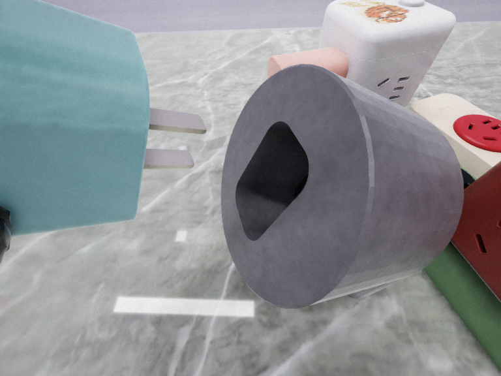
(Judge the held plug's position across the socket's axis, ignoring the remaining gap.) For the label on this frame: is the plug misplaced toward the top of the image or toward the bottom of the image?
Top
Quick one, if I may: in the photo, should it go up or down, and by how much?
Down, 11 mm
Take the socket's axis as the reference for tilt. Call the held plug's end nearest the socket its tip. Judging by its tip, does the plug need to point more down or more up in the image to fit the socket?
down
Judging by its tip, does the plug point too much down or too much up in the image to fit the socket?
up
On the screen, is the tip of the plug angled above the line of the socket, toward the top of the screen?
Yes
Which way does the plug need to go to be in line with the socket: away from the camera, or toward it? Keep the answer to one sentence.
It needs to go away from the camera.
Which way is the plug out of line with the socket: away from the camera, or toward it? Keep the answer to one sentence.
It is out of line toward the camera.
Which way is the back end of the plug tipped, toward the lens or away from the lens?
Toward the lens
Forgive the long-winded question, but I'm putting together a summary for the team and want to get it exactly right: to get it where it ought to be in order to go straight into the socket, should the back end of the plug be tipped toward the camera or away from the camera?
Away
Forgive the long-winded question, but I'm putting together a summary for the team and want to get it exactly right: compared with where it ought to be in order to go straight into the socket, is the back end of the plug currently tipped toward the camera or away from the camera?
Toward
